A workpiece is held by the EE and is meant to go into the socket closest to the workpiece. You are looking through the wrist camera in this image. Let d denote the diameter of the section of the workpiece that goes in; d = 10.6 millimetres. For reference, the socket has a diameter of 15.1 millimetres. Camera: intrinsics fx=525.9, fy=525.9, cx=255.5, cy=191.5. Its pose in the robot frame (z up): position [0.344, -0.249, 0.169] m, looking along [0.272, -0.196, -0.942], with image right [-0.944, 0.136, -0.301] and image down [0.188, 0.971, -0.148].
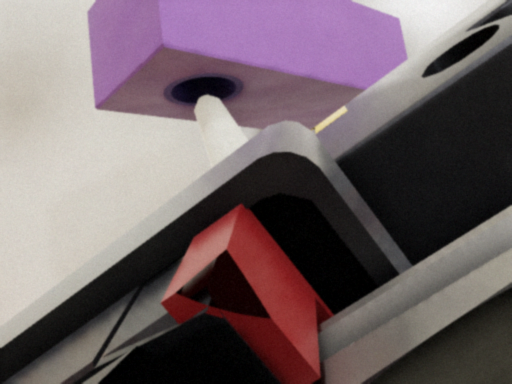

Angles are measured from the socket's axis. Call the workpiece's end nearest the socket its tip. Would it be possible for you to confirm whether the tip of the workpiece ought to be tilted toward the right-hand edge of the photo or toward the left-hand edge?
It ought to be tilted toward the right-hand edge.
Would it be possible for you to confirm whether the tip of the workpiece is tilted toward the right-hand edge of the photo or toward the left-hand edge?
It is tilted toward the left-hand edge.
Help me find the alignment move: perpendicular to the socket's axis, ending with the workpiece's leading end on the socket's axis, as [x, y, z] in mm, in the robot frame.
[-0.2, 0.0, -0.4]
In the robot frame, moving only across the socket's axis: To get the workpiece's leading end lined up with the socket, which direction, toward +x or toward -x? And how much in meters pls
-x, 0.0002 m
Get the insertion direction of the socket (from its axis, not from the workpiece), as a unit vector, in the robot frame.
[0.00, -1.00, 0.00]
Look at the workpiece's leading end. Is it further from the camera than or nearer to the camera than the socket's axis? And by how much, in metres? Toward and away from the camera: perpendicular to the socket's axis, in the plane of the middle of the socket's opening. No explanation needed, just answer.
nearer, 0.0003 m
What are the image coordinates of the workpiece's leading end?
[203, 98]
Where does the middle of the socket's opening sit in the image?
[203, 90]
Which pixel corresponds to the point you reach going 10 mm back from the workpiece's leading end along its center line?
[221, 135]
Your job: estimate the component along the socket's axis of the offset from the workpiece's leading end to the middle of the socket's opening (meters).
0.0020 m
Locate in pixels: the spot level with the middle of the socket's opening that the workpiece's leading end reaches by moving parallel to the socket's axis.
[202, 90]
